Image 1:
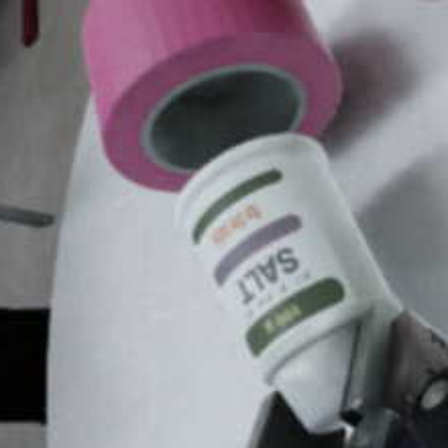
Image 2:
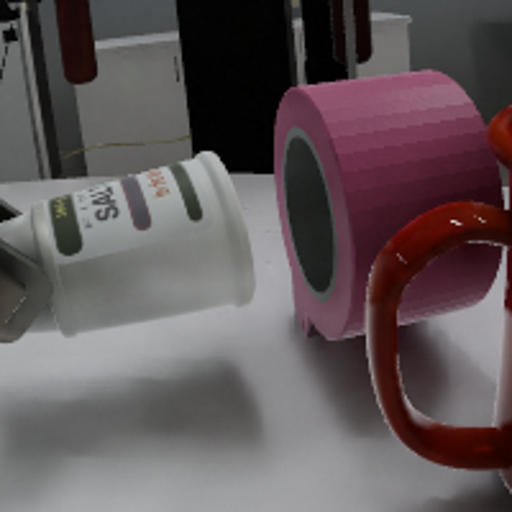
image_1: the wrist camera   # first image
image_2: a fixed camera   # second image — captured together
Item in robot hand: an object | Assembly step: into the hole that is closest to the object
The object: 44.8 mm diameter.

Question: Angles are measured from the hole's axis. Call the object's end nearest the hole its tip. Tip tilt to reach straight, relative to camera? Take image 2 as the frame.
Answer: 2° toward the camera.

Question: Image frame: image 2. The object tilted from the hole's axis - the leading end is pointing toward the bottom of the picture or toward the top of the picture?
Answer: up

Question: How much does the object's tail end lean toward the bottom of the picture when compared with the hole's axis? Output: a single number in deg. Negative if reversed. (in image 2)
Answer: 6
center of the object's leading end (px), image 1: (249, 185)
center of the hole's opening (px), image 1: (226, 124)
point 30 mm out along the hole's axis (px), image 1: (257, 209)
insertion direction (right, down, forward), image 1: [-0.33, -0.73, 0.60]
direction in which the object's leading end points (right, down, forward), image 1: [-0.43, -0.70, 0.57]
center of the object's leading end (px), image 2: (230, 227)
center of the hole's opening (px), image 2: (307, 215)
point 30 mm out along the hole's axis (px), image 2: (204, 232)
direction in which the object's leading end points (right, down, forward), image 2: [0.95, -0.23, 0.19]
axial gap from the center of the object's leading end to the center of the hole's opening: 23 mm
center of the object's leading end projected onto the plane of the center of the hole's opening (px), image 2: (307, 214)
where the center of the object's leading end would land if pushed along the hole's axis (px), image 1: (226, 122)
